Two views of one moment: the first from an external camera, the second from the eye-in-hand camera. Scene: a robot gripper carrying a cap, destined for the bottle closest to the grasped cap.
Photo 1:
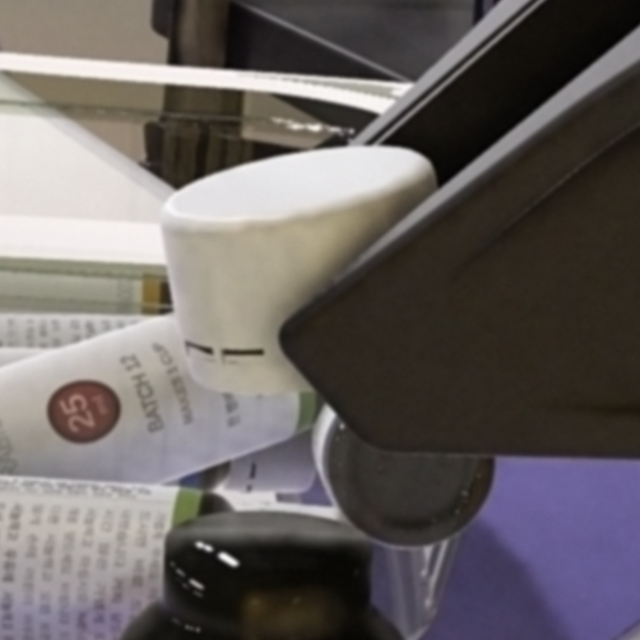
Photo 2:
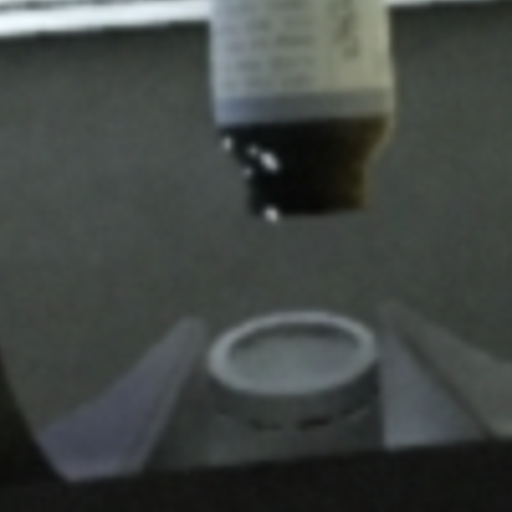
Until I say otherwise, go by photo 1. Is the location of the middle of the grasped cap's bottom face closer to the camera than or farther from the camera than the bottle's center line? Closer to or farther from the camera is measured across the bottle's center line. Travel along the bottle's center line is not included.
farther

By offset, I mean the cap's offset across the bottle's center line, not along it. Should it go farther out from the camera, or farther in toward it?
Farther in toward the camera, 3.7 mm.

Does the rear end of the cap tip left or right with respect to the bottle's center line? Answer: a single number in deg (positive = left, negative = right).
13

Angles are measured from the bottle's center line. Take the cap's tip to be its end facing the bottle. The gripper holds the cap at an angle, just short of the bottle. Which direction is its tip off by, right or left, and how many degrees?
Right, 13 degrees

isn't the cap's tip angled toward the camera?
no

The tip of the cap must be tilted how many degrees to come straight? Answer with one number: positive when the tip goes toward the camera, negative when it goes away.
+3°
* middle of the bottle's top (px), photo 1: (269, 541)
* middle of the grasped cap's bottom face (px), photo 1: (325, 348)
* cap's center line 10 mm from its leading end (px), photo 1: (302, 225)
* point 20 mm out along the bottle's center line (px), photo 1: (283, 288)
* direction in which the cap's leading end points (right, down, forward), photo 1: [0.15, 0.96, 0.25]
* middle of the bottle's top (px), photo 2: (309, 209)
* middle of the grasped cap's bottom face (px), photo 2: (293, 350)
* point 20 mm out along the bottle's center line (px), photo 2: (319, 394)
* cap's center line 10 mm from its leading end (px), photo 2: (298, 442)
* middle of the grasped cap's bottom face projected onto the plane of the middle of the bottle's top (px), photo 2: (287, 214)
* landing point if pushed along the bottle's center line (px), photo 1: (315, 529)

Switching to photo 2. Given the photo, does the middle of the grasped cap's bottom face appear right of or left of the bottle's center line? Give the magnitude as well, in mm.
left, 2.9 mm

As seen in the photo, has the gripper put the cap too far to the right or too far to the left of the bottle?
It has put it too far to the left.
